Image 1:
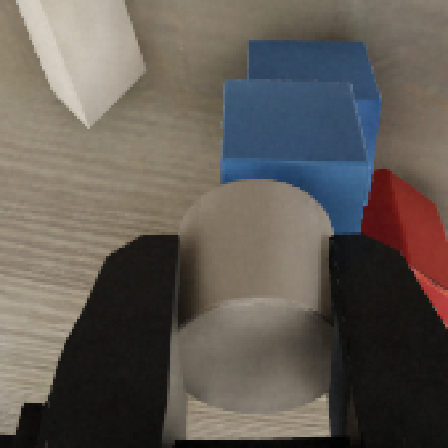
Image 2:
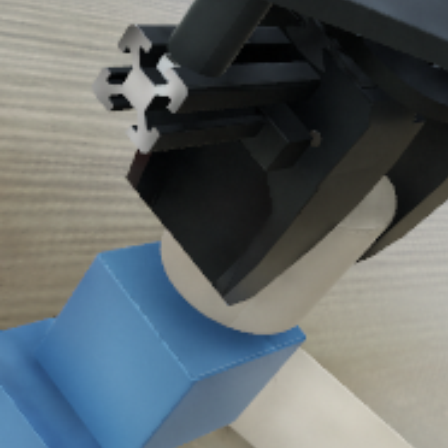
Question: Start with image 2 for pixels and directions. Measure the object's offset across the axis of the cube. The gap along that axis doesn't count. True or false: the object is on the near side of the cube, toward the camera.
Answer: False
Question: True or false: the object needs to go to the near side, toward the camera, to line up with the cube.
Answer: True
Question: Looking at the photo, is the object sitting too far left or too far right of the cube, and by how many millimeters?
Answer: Too far right, 1.4 mm
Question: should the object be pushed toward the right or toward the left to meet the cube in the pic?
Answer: toward the left
